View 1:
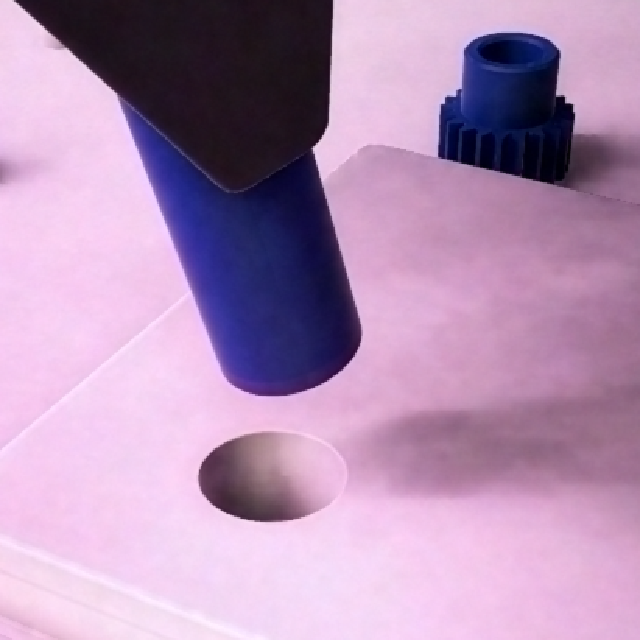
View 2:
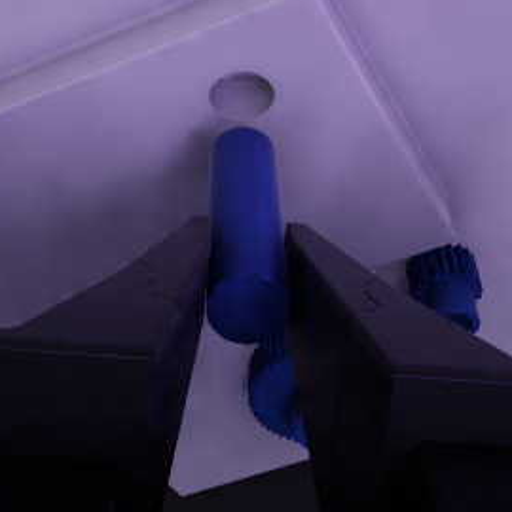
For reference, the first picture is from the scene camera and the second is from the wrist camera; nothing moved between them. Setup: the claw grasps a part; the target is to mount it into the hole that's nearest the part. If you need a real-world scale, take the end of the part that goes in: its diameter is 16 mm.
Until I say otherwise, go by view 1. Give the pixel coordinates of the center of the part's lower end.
(290, 347)
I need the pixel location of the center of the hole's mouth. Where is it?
(272, 473)
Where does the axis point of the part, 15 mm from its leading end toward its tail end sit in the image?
(255, 238)
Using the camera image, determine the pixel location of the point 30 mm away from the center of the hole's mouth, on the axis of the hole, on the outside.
(263, 240)
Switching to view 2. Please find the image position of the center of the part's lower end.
(242, 154)
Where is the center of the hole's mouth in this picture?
(241, 96)
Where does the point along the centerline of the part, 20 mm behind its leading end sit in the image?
(244, 208)
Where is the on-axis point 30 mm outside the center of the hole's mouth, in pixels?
(244, 195)
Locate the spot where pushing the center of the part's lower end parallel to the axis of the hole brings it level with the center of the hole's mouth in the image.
(241, 104)
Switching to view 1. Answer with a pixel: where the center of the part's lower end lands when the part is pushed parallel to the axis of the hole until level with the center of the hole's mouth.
(293, 465)
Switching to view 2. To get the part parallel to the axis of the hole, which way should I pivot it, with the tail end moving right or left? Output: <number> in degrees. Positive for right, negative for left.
-1
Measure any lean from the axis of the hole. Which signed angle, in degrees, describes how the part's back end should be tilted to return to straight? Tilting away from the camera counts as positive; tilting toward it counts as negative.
+15°
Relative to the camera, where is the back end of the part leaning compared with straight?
Toward the camera
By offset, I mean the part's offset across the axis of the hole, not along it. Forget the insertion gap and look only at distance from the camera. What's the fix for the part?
Move it toward the camera.
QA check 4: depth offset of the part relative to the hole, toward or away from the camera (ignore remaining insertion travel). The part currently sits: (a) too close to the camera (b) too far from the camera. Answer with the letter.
b
